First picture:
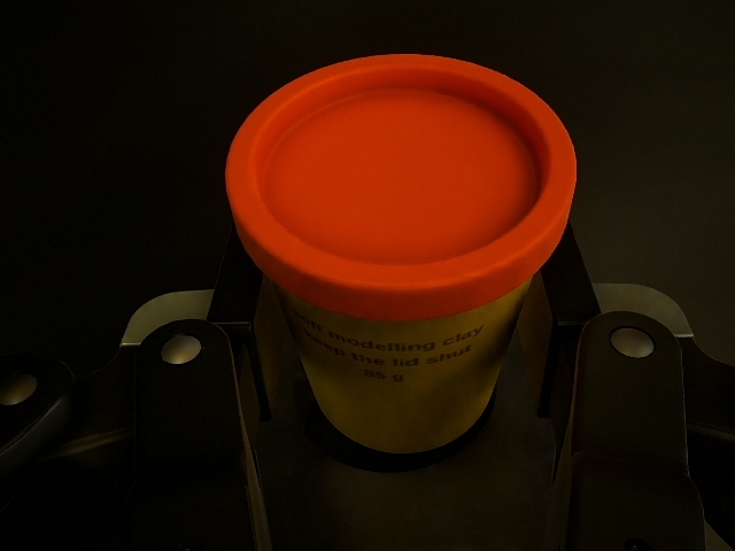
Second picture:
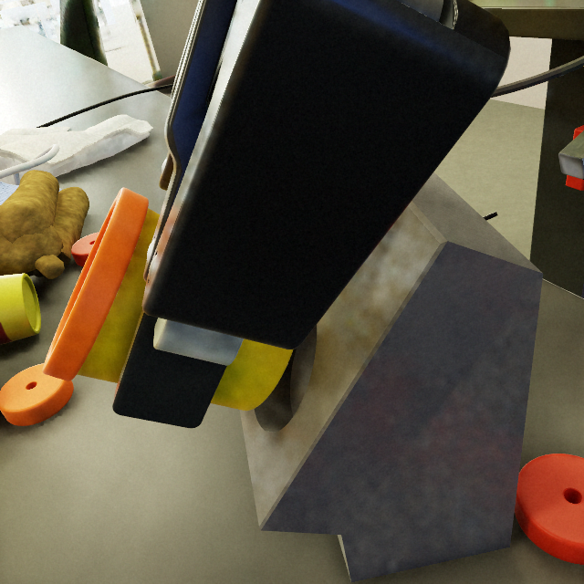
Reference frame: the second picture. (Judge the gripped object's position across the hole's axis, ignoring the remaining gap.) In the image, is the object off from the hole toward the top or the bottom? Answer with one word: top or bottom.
top

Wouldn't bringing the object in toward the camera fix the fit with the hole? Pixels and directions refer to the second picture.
Yes

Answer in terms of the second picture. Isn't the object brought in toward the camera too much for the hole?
No

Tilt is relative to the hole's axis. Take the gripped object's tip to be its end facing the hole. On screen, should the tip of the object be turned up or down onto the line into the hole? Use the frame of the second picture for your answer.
up

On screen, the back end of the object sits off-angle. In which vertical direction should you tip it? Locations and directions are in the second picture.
Down
